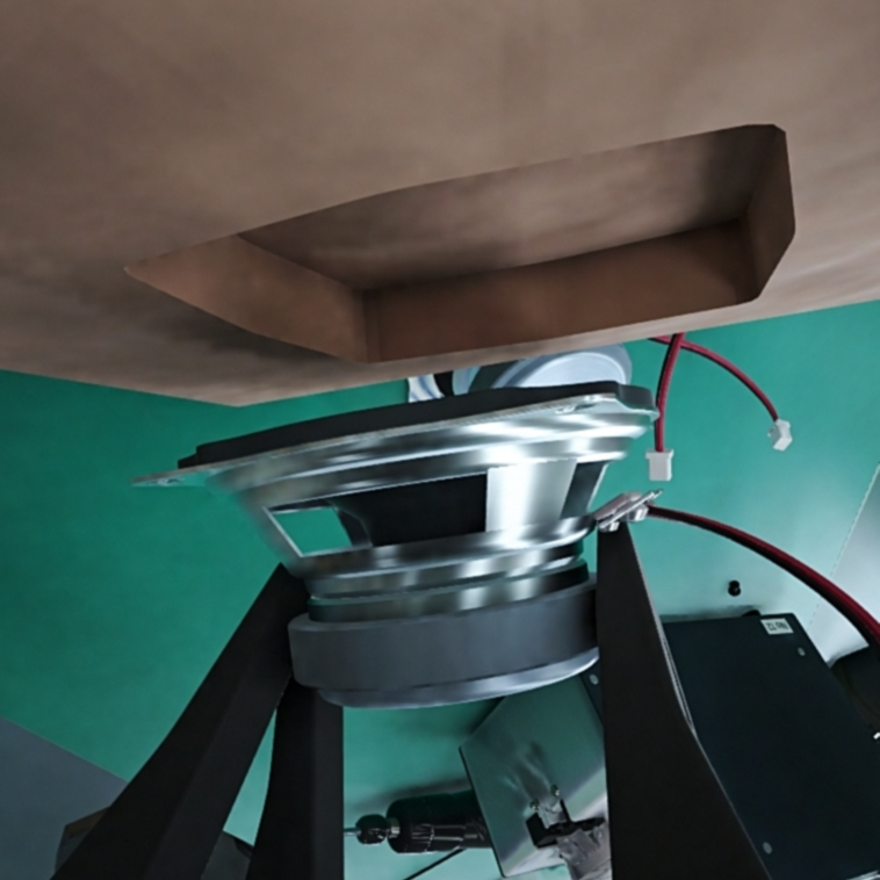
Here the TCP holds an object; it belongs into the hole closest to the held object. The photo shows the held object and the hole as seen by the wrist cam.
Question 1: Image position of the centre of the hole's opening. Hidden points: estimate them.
(495,288)

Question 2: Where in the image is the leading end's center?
(425,431)

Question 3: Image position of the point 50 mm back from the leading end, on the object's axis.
(474,775)

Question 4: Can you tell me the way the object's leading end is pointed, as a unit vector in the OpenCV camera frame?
[-0.14, -0.99, 0.10]

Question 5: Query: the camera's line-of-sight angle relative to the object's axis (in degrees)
84 degrees

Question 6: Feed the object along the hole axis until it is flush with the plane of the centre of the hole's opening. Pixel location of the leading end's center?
(416,331)

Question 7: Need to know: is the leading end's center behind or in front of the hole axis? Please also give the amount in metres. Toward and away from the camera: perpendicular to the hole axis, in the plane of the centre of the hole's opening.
Behind, 0.0193 m

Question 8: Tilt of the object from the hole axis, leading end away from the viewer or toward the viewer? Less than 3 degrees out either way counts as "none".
none

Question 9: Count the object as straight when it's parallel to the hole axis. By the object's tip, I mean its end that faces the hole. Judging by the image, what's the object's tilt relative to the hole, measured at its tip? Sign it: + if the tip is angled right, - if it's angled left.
-3°

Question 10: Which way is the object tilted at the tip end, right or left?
Left
